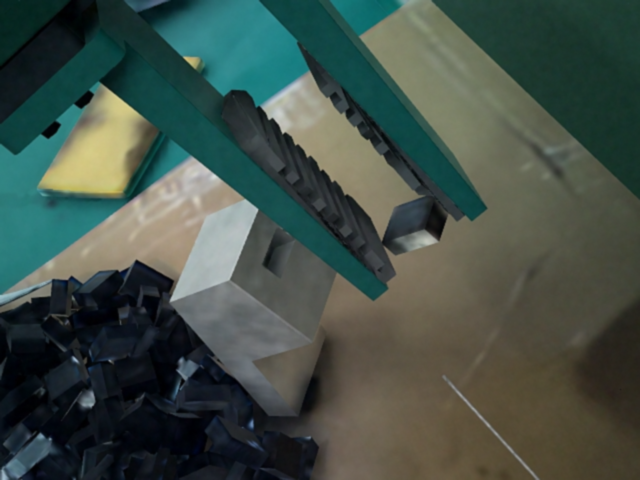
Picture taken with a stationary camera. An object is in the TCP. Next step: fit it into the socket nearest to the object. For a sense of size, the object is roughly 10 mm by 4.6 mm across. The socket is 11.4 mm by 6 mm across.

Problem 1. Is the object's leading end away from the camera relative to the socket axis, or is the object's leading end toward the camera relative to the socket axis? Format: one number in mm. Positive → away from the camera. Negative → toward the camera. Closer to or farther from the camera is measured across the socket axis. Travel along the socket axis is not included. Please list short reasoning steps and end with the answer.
Leading end at (394, 231), socket at (278, 252)
Gap along the axis ≈ 35.0 mm
Pushed straight in, it lands at (291, 268)
Its miss has a component of 6.5 px away from the camera
Scale that way ≈ 3.16 px/mm
Offset = 6.5 / 3.16 = 2.1 mm
Answer: 2.1
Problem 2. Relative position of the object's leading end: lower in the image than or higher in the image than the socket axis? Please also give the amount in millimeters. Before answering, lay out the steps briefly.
Leading end at (394, 231), socket at (278, 252)
Gap along the axis ≈ 35.0 mm
Pushed straight in, it lands at (291, 268)
Its miss has a component of 19.7 px down in the image
Scale that way ≈ 4.27 px/mm
Offset = 19.7 / 4.27 = 4.6 mm
Answer: Lower, 4.6 mm
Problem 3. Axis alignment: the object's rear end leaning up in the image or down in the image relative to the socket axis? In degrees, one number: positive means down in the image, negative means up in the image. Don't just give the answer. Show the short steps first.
Leading end at (394, 231)
10 mm back along its center line: (427, 220)
If it were straight, that would be at (427, 219)
The difference has a component of 0.9 px down in the image
At about 4.76 px/mm, that's 0.9 / 4.76 = 0.2 mm
Its rear end leans asin(0.2 / 10) = 1° that way, so its leading end points up in the image
Answer: 1
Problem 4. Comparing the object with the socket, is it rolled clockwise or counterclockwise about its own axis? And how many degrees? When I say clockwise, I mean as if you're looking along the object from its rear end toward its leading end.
Clockwise, 1°
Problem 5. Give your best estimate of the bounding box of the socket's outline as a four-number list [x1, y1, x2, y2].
[261, 225, 295, 279]
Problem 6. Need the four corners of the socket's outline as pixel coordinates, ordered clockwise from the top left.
(277, 225), (295, 240), (280, 279), (261, 264)
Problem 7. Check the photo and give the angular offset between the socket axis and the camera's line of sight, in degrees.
42°
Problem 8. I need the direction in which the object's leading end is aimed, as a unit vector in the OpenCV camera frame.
[-0.66, 0.23, 0.72]
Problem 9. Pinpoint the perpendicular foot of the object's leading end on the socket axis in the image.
(381, 213)
